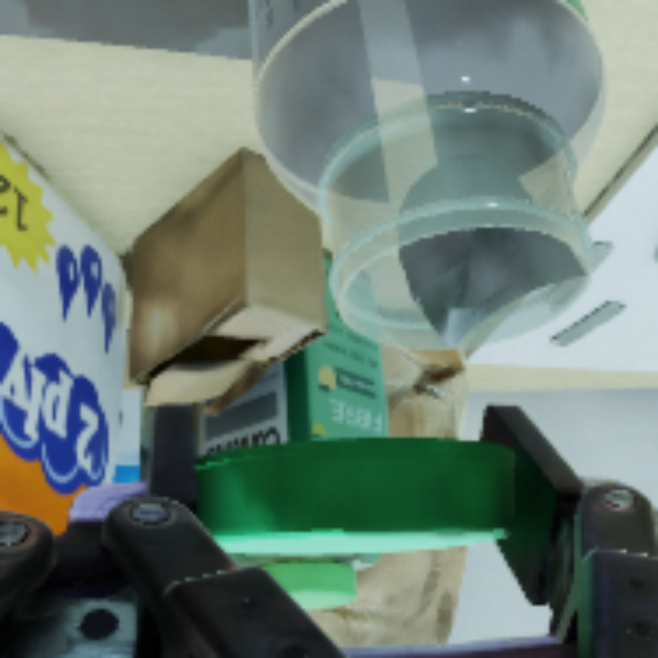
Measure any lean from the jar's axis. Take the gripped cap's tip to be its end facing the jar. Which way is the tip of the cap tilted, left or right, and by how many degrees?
Right, 2 degrees
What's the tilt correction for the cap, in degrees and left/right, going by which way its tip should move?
2° left
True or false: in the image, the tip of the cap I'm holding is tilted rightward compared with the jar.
True
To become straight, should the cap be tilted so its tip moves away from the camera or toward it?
It should be tilted so its tip moves away from the camera.
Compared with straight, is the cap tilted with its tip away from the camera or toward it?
It's tilted with its tip toward the camera.
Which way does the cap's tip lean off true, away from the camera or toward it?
Toward
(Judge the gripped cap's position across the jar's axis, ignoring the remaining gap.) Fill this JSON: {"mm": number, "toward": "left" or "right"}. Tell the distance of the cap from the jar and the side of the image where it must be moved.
{"mm": 25.2, "toward": "right"}
